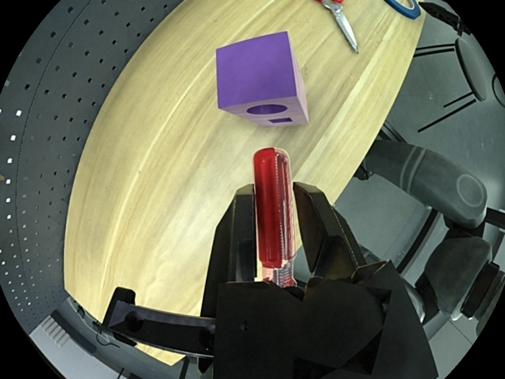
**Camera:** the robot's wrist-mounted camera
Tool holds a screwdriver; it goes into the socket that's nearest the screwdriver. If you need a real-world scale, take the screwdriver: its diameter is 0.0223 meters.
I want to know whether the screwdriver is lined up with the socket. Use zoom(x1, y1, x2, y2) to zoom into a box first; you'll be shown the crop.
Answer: zoom(100, 40, 350, 290)
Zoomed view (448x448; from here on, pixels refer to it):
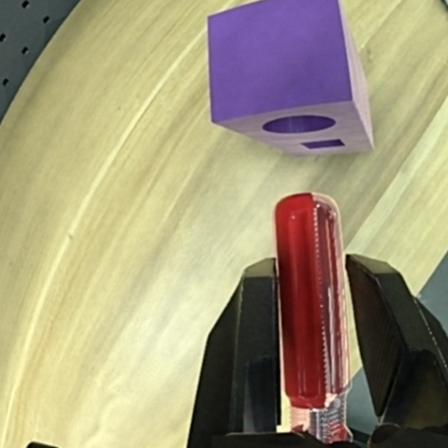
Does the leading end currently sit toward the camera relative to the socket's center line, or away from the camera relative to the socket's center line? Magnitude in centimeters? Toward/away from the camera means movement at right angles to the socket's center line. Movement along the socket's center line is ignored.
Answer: away, 0.16 cm
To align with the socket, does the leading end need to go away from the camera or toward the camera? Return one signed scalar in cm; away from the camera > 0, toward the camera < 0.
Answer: -0.16
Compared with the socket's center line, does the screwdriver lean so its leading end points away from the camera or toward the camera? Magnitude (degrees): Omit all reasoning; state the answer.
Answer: away, 17 deg
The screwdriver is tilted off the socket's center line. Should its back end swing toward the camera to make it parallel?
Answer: no
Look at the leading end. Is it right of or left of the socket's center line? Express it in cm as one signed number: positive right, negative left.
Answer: -0.03
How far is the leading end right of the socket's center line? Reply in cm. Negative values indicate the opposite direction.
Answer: -0.03
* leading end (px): [303, 198]
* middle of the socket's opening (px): [299, 125]
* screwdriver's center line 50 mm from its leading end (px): [314, 352]
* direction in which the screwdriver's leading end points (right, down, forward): [-0.06, -0.99, 0.12]
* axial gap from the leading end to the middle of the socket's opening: 2.47 cm
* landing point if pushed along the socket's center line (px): [298, 126]
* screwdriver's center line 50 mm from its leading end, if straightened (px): [311, 341]
